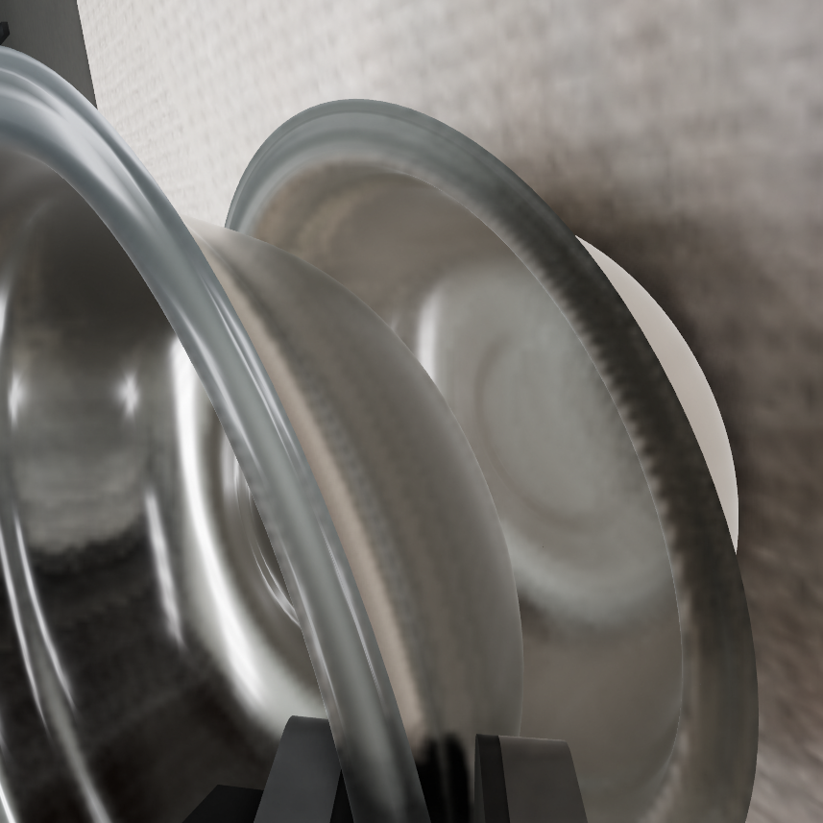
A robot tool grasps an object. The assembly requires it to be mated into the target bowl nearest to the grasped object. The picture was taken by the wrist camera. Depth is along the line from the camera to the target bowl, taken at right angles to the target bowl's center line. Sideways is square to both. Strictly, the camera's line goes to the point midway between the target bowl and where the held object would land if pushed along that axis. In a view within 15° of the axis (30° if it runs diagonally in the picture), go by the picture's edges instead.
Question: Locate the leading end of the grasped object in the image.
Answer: (318, 524)

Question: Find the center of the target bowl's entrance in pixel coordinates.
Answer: (371, 497)

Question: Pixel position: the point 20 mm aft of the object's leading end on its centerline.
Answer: (210, 570)

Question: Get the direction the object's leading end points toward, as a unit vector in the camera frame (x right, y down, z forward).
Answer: [0.75, -0.15, 0.64]

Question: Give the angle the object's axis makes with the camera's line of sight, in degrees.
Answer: 56 deg

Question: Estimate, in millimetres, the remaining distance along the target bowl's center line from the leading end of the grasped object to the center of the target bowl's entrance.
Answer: 13.7 mm

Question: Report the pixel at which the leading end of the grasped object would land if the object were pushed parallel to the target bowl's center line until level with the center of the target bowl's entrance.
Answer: (388, 495)

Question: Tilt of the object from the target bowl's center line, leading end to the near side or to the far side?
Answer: Far side

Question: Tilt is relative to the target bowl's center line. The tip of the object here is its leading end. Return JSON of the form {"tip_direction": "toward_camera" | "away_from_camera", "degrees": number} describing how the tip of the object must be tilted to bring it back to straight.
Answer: {"tip_direction": "toward_camera", "degrees": 11}

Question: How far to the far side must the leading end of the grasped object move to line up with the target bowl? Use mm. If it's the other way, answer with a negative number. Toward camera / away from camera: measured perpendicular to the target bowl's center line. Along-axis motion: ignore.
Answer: 6.0

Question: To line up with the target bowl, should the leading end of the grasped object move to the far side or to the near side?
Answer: Far side

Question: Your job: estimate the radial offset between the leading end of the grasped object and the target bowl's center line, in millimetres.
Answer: 6.0 mm
